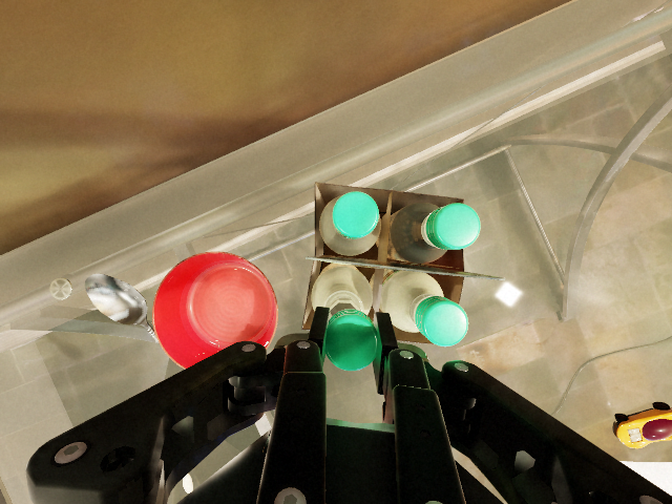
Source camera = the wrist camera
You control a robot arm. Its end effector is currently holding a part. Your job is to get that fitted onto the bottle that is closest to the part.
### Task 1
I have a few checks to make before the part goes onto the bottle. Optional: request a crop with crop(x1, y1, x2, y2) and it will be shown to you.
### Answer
crop(300, 270, 410, 380)
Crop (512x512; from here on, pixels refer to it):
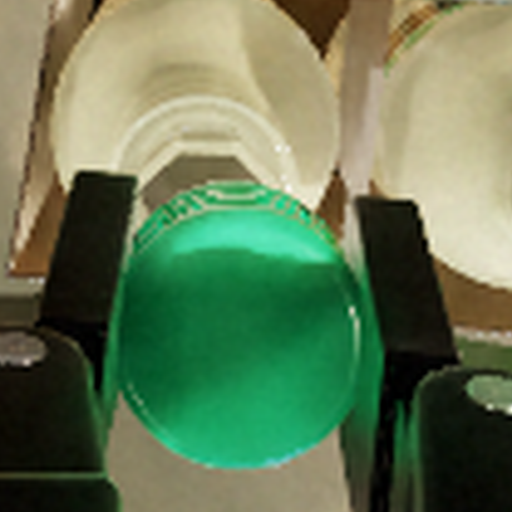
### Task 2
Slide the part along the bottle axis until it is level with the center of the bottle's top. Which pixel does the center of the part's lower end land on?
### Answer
(228, 265)
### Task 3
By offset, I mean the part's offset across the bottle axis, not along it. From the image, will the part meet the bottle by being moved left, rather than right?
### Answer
Yes
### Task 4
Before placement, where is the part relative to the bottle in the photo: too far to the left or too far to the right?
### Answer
It's too far to the right.
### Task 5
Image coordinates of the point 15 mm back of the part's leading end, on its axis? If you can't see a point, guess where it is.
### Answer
(239, 335)
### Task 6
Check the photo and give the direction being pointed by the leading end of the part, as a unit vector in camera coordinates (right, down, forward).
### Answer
[0.01, 0.02, 1.00]
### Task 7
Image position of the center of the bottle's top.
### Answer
(204, 221)
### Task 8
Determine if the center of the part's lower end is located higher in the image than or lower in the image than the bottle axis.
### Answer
Lower
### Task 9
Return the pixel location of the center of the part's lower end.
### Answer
(233, 296)
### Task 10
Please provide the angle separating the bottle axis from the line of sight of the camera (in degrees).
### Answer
13 deg
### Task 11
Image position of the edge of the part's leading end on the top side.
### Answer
(233, 179)
